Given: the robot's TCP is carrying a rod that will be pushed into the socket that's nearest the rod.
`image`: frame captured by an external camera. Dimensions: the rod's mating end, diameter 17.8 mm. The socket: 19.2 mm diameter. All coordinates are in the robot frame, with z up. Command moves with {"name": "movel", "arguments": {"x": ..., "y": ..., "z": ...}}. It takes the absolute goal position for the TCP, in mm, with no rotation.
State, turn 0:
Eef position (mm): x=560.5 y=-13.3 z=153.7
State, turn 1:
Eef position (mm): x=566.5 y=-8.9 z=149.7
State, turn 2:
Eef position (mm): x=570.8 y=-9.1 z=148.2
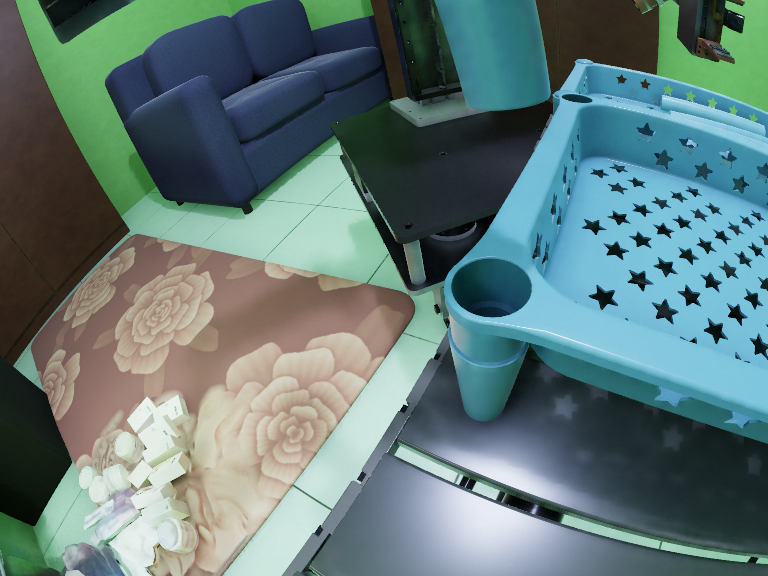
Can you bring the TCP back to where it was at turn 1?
{"name": "movel", "arguments": {"x": 566.5, "y": -8.9, "z": 149.7}}
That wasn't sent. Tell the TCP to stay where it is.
{"name": "movel", "arguments": {"x": 570.8, "y": -9.1, "z": 148.2}}
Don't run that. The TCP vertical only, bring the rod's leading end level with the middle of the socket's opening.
{"name": "movel", "arguments": {"x": 570.8, "y": -9.1, "z": 109.1}}
